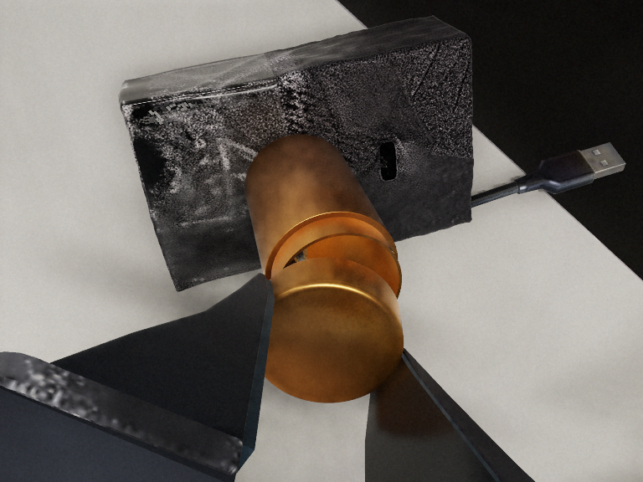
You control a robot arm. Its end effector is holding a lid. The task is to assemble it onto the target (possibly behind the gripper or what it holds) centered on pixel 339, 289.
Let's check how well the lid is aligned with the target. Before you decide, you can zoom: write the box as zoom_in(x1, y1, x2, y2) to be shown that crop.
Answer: zoom_in(160, 140, 460, 440)
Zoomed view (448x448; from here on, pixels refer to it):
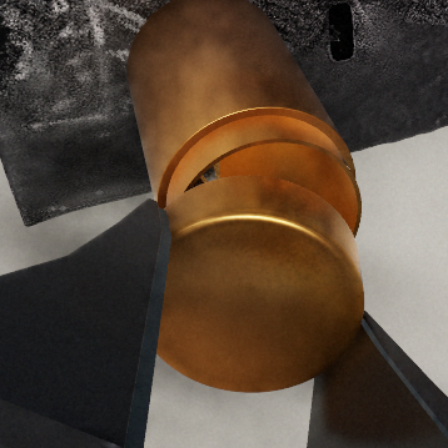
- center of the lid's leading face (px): (250, 267)
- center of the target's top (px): (268, 223)
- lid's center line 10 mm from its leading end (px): (248, 309)
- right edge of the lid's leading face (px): (356, 242)
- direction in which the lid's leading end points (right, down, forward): [0.03, -0.49, 0.87]
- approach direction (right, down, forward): [-0.20, -0.50, 0.85]
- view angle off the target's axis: 37°
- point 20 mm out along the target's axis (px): (300, 304)
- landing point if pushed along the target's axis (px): (243, 247)
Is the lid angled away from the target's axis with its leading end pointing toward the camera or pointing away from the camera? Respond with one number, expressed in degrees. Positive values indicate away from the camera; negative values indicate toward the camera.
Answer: +5
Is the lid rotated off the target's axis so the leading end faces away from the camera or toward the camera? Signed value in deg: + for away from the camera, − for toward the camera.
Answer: +5
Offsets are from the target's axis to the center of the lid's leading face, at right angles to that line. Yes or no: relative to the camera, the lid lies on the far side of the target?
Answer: Yes
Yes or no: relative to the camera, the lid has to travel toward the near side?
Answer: Yes
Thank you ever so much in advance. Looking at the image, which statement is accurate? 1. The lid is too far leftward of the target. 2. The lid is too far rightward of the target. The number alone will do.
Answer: 1
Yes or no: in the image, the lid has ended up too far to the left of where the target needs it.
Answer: Yes
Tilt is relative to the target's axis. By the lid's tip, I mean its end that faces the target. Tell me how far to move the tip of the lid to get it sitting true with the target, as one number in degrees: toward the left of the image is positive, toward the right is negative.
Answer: 12°
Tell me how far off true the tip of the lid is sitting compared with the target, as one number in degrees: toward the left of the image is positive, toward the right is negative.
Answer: -12°
